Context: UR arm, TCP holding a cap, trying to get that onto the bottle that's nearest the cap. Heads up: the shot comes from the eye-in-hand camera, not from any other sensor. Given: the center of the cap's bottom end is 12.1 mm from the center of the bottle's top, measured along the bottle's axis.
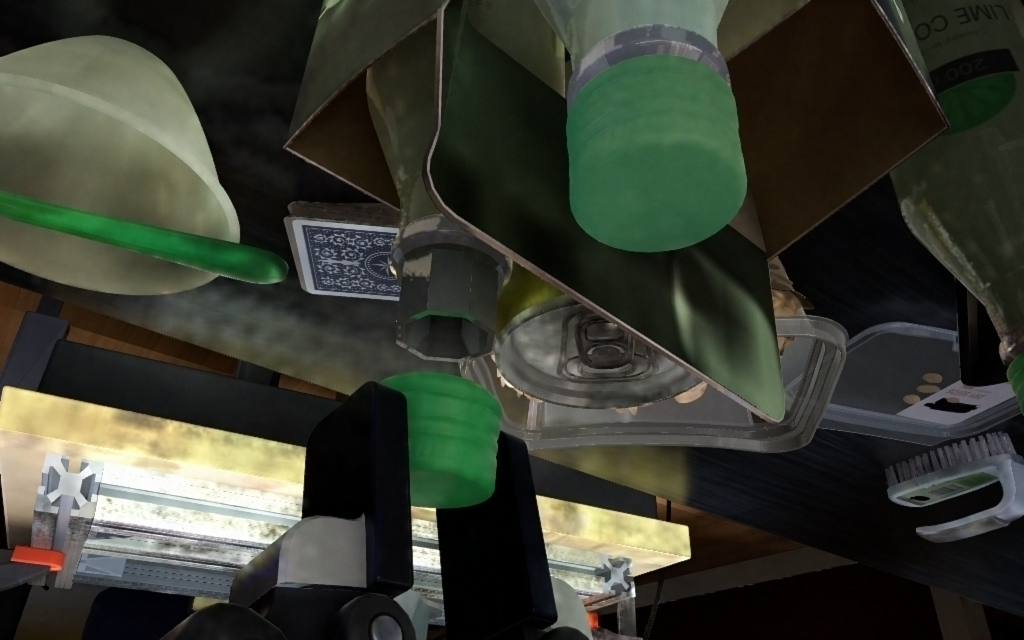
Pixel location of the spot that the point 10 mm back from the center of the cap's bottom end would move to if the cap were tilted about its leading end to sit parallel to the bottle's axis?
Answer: (431, 446)
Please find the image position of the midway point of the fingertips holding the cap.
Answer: (417, 438)
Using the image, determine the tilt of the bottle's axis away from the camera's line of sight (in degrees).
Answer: 60
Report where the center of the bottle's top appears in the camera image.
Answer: (444, 337)
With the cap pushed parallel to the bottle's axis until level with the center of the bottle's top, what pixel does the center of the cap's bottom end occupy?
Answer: (440, 343)
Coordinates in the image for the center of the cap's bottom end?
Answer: (435, 397)
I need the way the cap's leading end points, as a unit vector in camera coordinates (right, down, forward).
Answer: [0.07, -0.87, 0.50]
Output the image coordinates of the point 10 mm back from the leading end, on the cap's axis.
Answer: (429, 447)
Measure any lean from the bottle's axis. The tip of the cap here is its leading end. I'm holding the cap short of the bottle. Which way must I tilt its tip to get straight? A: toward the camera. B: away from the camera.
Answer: B
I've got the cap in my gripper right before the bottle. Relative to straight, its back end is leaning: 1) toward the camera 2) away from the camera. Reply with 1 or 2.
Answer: 2
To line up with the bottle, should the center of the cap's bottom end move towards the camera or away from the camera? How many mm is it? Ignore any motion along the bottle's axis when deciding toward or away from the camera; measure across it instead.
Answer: 2.3 mm towards
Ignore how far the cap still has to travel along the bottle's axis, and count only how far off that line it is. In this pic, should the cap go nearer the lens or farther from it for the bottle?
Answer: Nearer
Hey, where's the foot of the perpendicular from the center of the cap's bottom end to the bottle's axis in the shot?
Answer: (440, 392)
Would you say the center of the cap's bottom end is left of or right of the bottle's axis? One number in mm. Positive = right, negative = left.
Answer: -0.8
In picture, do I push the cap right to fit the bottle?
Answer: Yes
